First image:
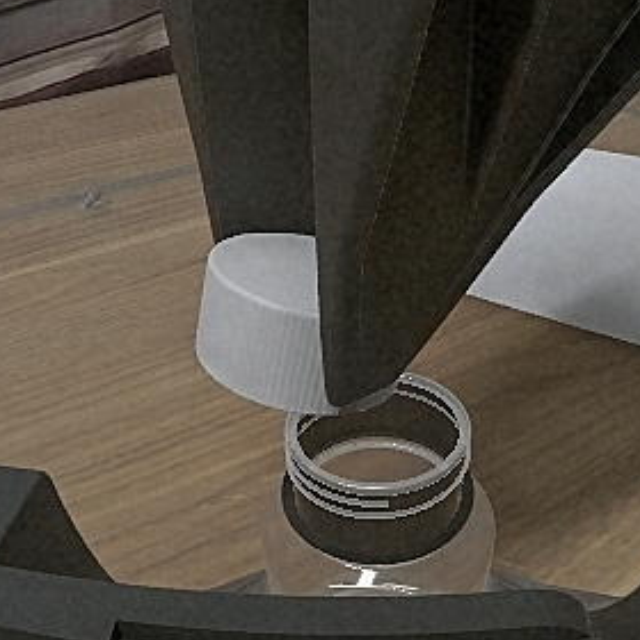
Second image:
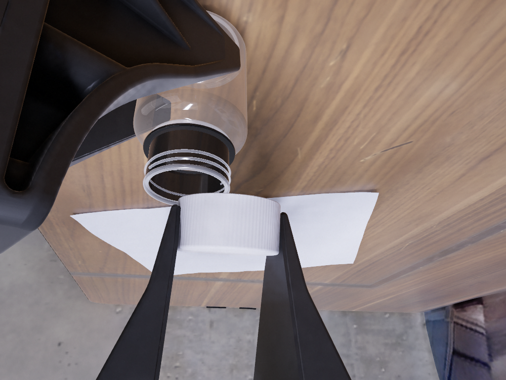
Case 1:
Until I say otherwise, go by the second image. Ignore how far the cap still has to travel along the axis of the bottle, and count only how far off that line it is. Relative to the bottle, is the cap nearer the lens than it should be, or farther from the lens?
Nearer

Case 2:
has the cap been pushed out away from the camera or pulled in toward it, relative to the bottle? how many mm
pulled in toward the camera, 6.0 mm

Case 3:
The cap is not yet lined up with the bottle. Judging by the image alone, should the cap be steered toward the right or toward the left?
Toward the left

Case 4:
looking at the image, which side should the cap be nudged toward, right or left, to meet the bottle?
left

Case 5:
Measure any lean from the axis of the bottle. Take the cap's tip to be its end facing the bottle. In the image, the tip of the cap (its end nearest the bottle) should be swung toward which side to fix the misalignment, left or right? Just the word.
left

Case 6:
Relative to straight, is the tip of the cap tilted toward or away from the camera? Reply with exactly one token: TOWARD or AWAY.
TOWARD
